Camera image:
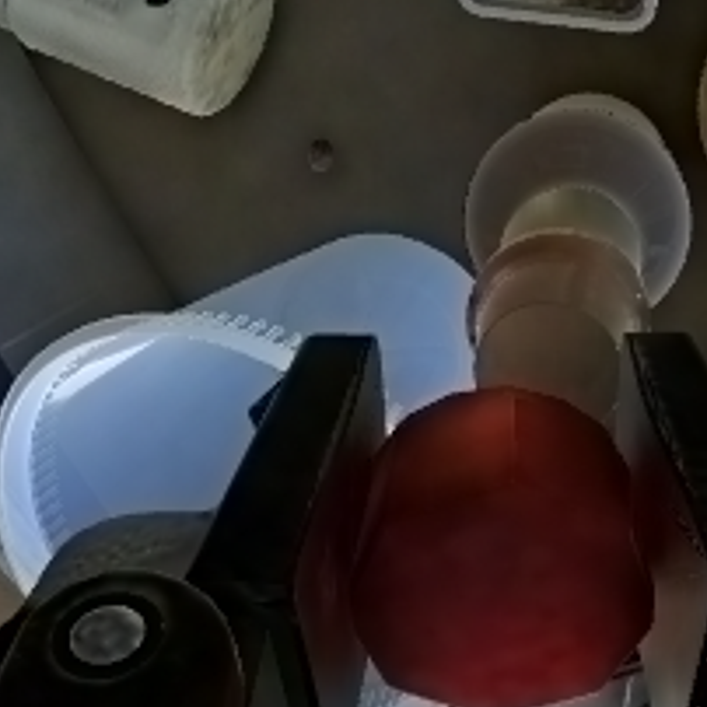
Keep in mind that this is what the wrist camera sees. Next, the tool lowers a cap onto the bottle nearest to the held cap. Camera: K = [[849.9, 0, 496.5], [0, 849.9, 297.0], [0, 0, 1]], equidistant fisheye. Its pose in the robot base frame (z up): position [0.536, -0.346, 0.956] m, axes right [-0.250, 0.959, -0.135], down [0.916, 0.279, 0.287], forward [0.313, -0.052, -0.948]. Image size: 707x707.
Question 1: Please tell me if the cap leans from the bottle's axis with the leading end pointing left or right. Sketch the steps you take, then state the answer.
Leading end at [498, 506]
10 mm back along its center line: [499, 578]
If it were straight, that would be at [481, 569]
The difference has a component of 19.7 px right
At about 12.53 px/mm, that's 19.7 / 12.53 = 1.6 mm
Its back end leans asin(1.6 / 10) = 9° that way, so its leading end points left
=> left
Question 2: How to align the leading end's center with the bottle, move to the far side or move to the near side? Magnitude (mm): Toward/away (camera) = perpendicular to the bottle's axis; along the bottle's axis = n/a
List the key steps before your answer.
Leading end at [498, 506], bottle at [548, 374]
Gap along the axis ≈ 28.3 mm
Pushed straight on, it lands at [529, 386]
Its miss has a component of 15.7 px to the far side
Scale that way ≈ 7.7 px/mm
Offset = 15.7 / 7.7 = 2.0 mm
=> 2.0 mm to the near side
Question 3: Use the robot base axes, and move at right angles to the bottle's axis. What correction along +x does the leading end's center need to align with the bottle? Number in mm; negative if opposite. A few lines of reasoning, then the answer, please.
Move right ≈ 1.9 mm, along [-0.06, 1.00, 0.00]
Move to the far side ≈ -2.0 mm, along [1.00, 0.06, 0.00]
x: 1.9 × -0.06 + -2.0 × 1.0 = -2.1 mm
=> -2.1
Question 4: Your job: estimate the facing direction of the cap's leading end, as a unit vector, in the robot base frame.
[-0.05, -0.16, -0.99]
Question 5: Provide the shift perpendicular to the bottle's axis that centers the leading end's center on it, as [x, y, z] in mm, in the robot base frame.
[-2.1, 1.7, 0.0]
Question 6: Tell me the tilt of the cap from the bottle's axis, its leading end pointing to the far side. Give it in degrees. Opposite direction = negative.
-3
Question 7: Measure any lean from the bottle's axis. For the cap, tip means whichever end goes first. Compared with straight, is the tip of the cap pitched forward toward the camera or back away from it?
The tip is pitched forward toward the camera.
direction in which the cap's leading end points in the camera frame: [-0.01, -0.37, 0.93]
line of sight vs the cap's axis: 36 degrees
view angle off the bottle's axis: 22 degrees
